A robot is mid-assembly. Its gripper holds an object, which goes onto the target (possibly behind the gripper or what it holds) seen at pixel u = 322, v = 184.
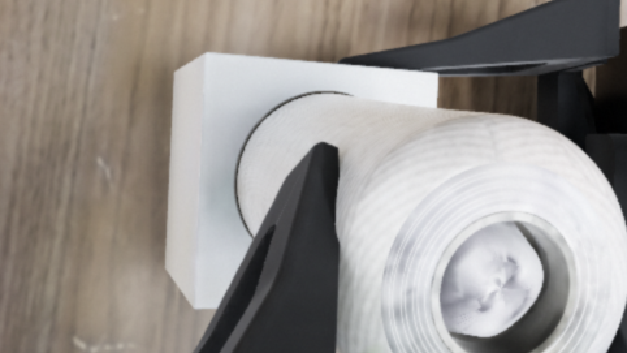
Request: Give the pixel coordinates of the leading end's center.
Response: (324, 181)

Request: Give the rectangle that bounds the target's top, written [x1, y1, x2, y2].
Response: [192, 50, 440, 310]

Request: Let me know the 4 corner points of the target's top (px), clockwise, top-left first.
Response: (204, 50), (440, 71), (428, 304), (192, 310)

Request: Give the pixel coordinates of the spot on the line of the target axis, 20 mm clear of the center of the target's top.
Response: (346, 189)

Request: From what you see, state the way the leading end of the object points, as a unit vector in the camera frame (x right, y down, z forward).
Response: [-0.30, -0.12, 0.95]

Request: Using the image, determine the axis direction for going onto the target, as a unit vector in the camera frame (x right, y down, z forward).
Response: [-0.35, -0.03, 0.94]

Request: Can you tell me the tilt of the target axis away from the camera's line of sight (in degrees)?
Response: 18°

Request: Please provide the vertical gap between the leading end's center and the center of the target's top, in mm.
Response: 3 mm

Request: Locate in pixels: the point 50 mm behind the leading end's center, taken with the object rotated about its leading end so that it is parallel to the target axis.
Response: (397, 195)

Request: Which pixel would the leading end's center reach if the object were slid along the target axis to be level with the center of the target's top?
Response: (320, 181)

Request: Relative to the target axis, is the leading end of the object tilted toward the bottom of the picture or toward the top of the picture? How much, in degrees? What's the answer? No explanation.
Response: Up, 6°

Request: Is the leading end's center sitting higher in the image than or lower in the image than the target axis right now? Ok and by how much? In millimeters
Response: Higher, 1 mm

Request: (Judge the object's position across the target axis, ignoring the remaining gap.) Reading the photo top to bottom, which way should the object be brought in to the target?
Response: Toward the bottom

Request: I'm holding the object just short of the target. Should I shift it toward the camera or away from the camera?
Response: I should shift it away from the camera.

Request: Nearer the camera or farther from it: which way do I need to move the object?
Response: Farther from it.

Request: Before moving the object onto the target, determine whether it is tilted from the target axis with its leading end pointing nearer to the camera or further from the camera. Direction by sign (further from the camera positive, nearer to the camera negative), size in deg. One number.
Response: 2

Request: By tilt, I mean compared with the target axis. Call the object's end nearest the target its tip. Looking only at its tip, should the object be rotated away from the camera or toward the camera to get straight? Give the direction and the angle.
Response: Toward the camera, 2°
